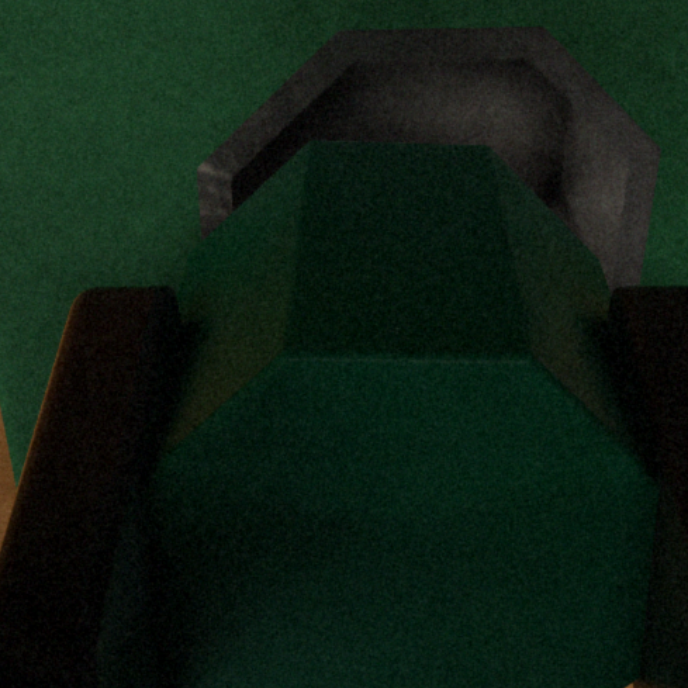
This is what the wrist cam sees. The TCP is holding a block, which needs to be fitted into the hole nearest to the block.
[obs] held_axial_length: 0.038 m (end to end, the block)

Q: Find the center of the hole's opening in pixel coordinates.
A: (432, 240)
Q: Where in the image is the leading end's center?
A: (394, 328)
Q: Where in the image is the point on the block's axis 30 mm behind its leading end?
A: (399, 521)
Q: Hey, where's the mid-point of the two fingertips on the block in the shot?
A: (396, 368)
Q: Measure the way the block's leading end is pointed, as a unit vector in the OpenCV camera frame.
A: [-0.06, -0.49, 0.87]
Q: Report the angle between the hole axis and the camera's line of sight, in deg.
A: 34°
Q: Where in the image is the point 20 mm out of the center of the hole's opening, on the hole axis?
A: (468, 362)
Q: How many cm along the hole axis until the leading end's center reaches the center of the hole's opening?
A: 1.14 cm
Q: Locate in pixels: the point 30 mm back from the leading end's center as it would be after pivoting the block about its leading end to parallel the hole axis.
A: (449, 560)
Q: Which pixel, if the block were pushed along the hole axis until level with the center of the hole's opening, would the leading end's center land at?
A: (378, 261)
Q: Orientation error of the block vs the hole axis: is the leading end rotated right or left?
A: Right
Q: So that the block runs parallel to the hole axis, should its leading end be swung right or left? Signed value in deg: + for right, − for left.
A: -5
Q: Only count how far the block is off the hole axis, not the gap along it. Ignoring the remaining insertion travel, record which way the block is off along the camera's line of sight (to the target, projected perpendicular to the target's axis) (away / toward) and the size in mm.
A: Away, 0.8 mm
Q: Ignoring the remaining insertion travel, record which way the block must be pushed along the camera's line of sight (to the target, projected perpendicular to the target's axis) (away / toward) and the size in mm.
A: Toward, 0.8 mm
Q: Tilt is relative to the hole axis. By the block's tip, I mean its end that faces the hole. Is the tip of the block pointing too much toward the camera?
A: No
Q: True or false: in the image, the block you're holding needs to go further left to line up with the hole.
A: False
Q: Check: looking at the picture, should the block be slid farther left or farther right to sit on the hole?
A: Farther right
